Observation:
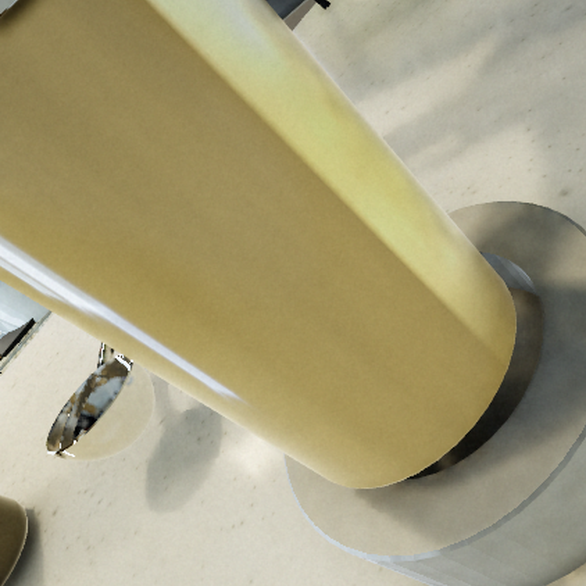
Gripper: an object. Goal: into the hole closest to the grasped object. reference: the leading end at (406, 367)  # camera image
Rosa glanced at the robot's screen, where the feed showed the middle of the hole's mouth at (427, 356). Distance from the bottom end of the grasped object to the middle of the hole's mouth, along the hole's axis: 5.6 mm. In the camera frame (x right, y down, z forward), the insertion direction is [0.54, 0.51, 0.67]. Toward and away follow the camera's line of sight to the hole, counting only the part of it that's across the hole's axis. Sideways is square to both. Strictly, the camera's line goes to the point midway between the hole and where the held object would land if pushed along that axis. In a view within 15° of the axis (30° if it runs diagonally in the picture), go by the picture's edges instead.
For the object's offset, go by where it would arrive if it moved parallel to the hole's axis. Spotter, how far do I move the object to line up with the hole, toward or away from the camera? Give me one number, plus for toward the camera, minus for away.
-2.9 mm
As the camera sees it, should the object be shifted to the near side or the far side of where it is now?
the far side
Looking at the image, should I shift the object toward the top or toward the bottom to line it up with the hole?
Shift it toward the top of the image.
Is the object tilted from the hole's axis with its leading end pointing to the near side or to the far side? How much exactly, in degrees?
Near side, 5 deg
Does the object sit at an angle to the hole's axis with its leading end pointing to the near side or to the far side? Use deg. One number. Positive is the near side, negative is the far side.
5
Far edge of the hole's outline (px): (367, 309)
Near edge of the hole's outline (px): (508, 418)
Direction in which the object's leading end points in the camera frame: [0.57, 0.57, 0.60]
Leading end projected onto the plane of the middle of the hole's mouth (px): (420, 378)
